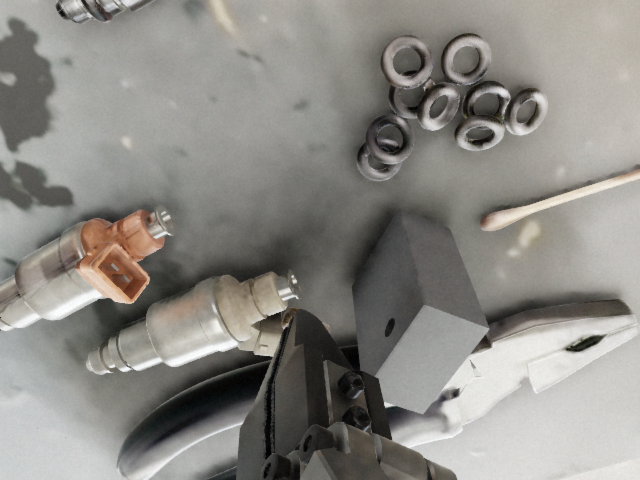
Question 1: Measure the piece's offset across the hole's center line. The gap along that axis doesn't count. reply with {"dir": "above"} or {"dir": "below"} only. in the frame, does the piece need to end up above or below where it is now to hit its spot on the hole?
{"dir": "above"}
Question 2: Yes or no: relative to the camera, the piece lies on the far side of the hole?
Yes
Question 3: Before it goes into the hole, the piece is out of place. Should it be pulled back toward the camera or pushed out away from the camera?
Pulled back
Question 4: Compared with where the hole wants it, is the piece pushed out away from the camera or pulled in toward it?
Pushed out
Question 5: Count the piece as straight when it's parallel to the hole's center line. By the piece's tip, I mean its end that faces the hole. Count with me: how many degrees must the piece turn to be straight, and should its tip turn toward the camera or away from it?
10 degrees, toward the camera.
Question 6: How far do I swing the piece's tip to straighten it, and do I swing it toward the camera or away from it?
10°, toward the camera
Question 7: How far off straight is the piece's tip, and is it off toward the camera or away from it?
10°, away from the camera
